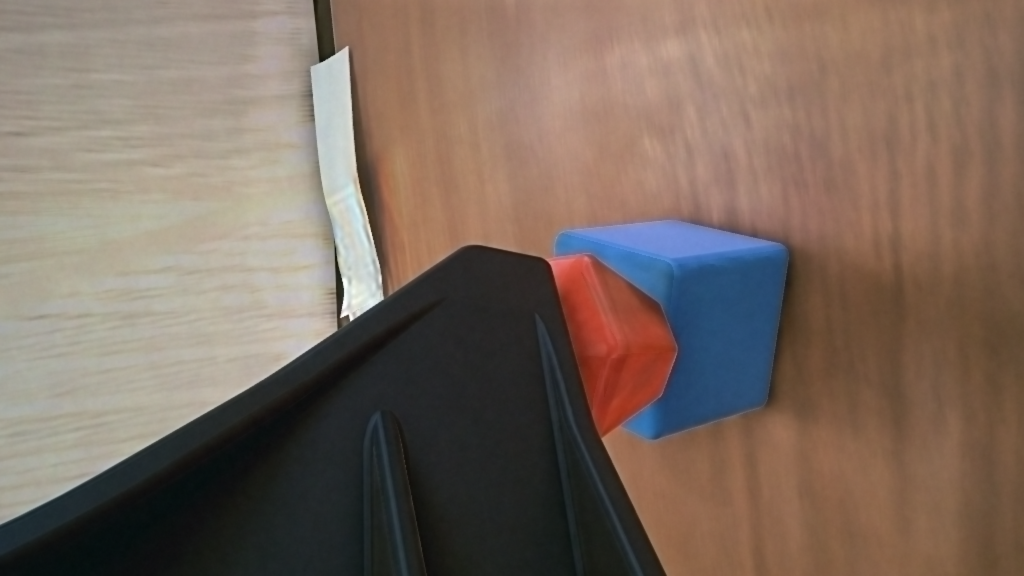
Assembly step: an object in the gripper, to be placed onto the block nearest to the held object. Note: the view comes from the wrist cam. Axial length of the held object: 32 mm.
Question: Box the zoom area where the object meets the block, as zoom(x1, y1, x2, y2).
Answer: zoom(430, 36, 970, 576)
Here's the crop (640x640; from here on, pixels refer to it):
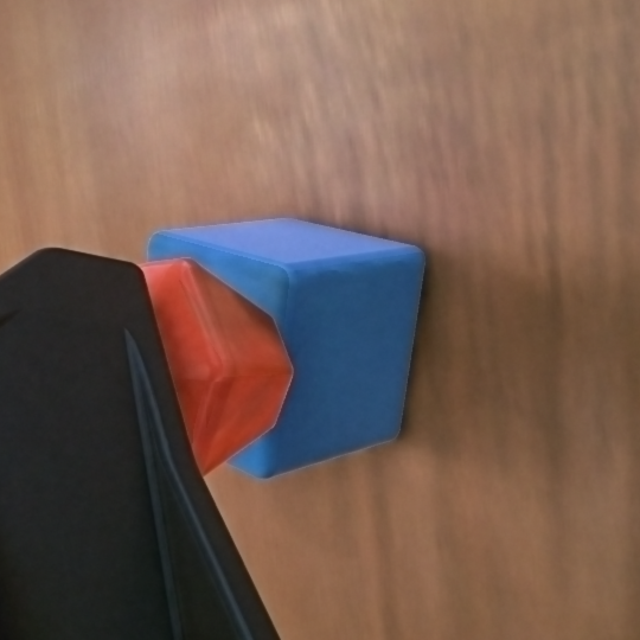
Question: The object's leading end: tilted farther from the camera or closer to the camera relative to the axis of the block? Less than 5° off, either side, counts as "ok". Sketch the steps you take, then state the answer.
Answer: If it were straight, the object would be seen about 45° from end-on
It's seen about 52° from end-on
Its tail end leans 52 - 45 = 7° farther from the camera, so its leading end points closer to the camera
So: closer
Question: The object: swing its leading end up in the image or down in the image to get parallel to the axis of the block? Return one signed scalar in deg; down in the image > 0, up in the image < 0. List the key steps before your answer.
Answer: Leading end at (255, 371)
10 mm back along its center line: (188, 371)
If it were straight, that would be at (196, 384)
The difference has a component of 14.7 px up in the image
At about 8.43 px/mm, that's 14.7 / 8.43 = 1.7 mm
Its tail end leans asin(1.7 / 10) = 10° that way, so its leading end points down in the image
So: -10
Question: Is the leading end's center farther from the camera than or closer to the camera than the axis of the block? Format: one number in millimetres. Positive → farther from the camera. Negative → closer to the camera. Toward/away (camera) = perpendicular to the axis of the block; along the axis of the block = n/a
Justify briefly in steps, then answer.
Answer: Leading end at (255, 371), block at (201, 351)
Gap along the axis ≈ 8.6 mm
Pushed straight on, it lands at (301, 361)
Its miss has a component of 95.1 px closer to the camera
Scale that way ≈ 5.24 px/mm
Offset = 95.1 / 5.24 = 18.1 mm
So: -18.1
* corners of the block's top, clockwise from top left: (144, 227), (287, 269), (264, 487), (130, 420)
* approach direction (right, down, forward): [0.78, -0.11, 0.61]
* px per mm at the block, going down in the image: 7.1
